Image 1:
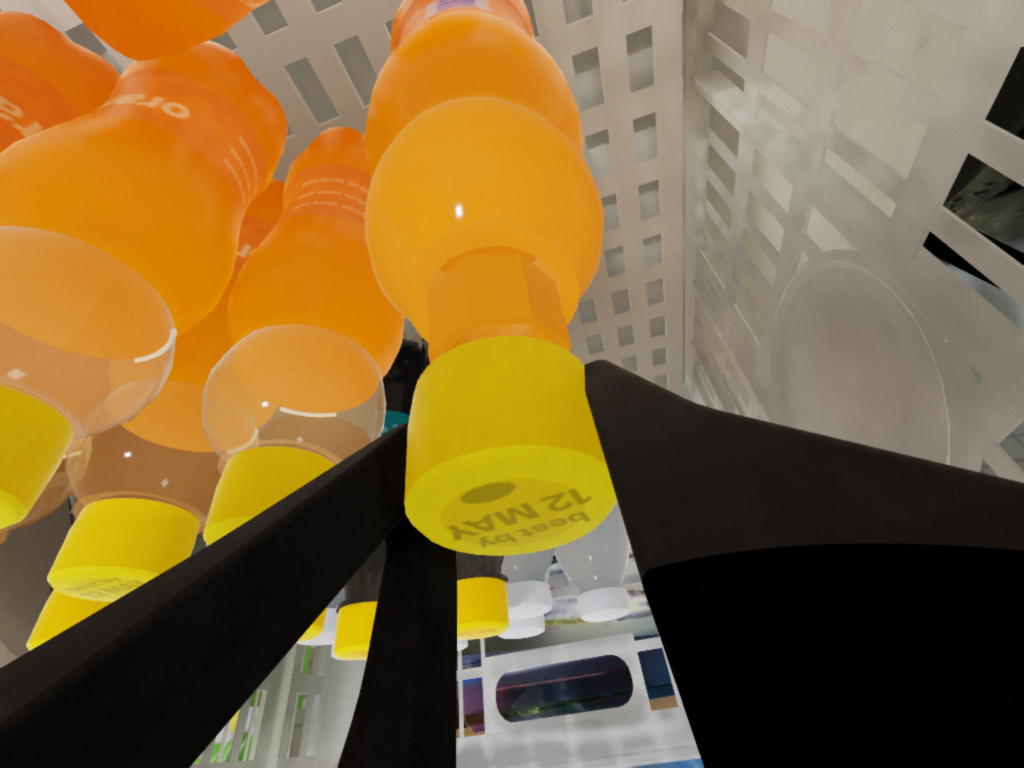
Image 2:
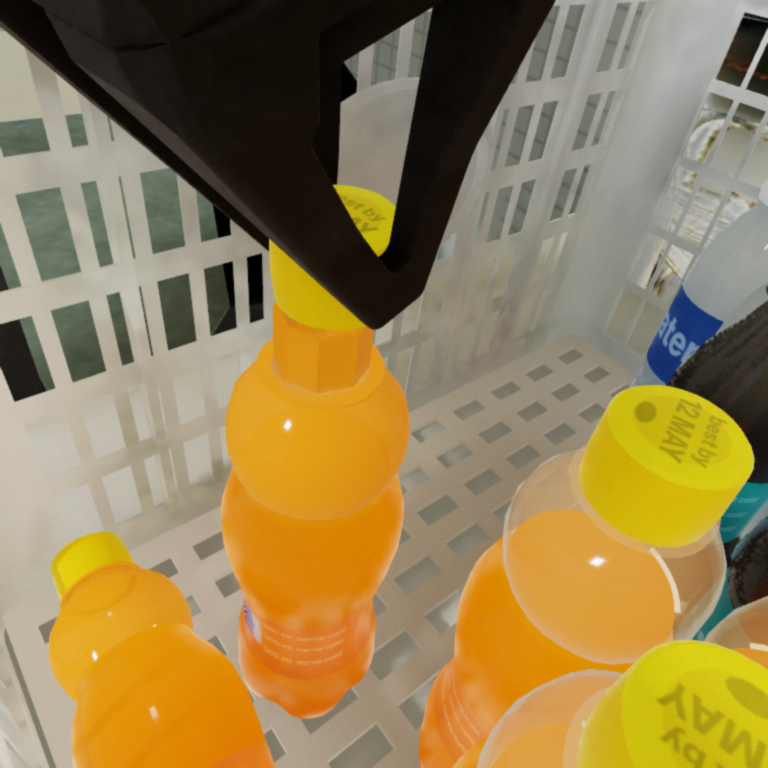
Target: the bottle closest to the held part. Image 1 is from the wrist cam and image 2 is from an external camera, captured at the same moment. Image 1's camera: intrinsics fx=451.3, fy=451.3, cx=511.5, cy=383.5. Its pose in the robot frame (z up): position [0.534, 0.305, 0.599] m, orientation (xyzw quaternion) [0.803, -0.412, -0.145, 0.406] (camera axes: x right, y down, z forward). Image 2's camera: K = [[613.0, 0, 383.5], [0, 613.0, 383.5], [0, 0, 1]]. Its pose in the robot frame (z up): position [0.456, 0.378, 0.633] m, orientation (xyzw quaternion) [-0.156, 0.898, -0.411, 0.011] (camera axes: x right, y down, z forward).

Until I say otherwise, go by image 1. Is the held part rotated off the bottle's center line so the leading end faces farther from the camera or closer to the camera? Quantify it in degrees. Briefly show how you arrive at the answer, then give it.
If it were straight, the held part would be seen about 53° from end-on
It's seen about 50° from end-on
Its rear end leans 53 - 50 = 3° closer to the camera, so its leading end points farther from the camera
=> farther, 3°
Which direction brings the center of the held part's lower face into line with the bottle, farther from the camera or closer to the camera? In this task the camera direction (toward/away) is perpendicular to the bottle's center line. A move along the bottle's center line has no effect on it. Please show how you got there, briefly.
Image 1: leading end at [503, 402], bottle at [500, 369]
Image 2: leading end at [336, 291], bottle at [324, 309]
Let g be the gap along the axis, d the offset away from image 1's camera, and s the offset to the right in image 1
s ≈ -0.1 mm
In image 1 it looks 5.2 mm out along the axis: 0.75 g + 0.66 d = 5.2
In image 2 it looks 2.4 mm across the axis (right is positive): 0.92 d - 0.38 s = 2.4
Solving: g = 4.7 mm, d = 2.6 mm
=> closer
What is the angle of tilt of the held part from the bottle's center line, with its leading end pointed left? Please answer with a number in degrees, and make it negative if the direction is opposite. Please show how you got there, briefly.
Leading end at [503, 402]
10 mm back along its center line: [509, 456]
If it were straight, that would be at [510, 458]
The difference has a component of 1.1 px left
At about 7.09 px/mm, that's 1.1 / 7.09 = 0.2 mm
Its rear end leans asin(0.2 / 10) = 1° that way, so its leading end points right
=> -1
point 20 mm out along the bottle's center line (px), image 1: [513, 485]
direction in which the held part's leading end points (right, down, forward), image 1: [-0.08, -0.73, 0.67]
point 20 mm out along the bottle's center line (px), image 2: [329, 229]
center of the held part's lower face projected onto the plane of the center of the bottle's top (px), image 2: [335, 308]
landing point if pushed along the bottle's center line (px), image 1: [501, 379]
